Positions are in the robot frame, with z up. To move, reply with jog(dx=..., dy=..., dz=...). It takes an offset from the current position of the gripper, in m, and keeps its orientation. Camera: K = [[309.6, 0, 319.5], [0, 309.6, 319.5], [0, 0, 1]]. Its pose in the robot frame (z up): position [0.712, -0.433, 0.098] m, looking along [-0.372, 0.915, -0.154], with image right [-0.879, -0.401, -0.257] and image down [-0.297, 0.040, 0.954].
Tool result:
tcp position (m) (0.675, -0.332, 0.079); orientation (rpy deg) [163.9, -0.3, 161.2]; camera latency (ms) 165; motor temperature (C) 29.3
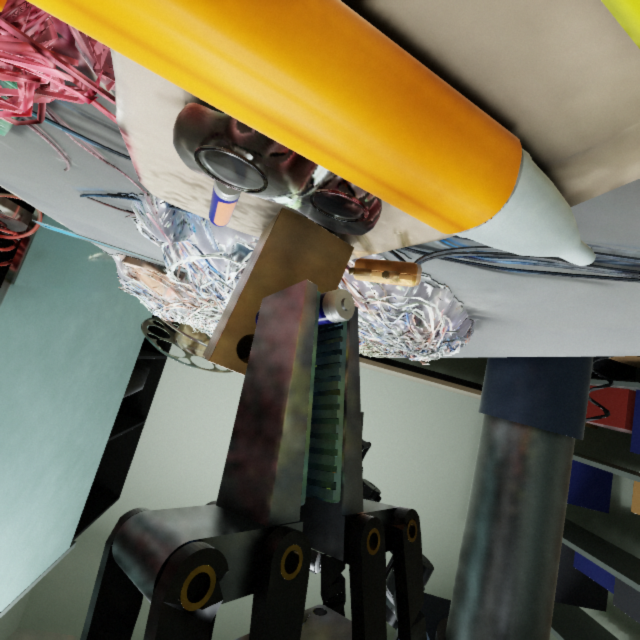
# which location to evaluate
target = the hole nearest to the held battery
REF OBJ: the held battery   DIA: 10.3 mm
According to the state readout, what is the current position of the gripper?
(0.675, -0.332, 0.079)
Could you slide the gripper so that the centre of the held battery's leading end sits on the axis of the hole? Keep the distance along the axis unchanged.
jog(dx=0.001, dy=0.000, dz=0.013)
